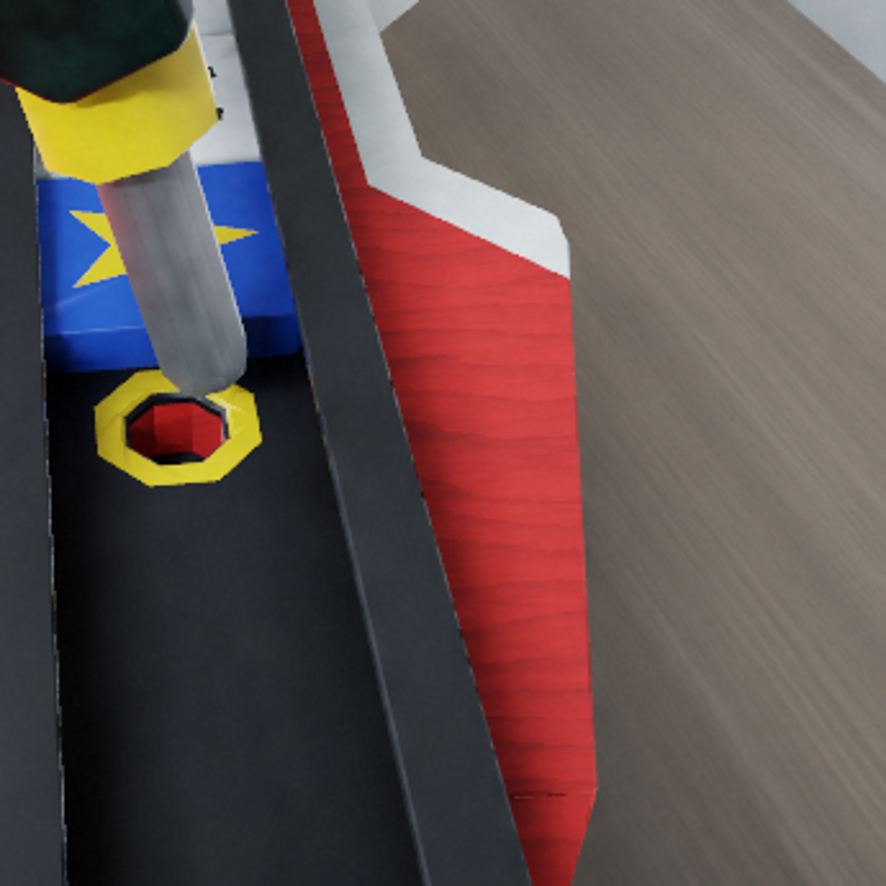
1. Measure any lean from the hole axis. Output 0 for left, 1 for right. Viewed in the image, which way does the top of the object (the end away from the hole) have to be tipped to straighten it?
1
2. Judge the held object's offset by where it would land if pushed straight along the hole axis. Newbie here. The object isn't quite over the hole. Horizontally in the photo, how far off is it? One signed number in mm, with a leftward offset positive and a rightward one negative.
-4 mm
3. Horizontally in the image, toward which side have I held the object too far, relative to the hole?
The right.
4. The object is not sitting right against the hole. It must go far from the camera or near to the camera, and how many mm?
Far from the camera, by 3 mm.
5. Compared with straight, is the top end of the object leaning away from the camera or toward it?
Away
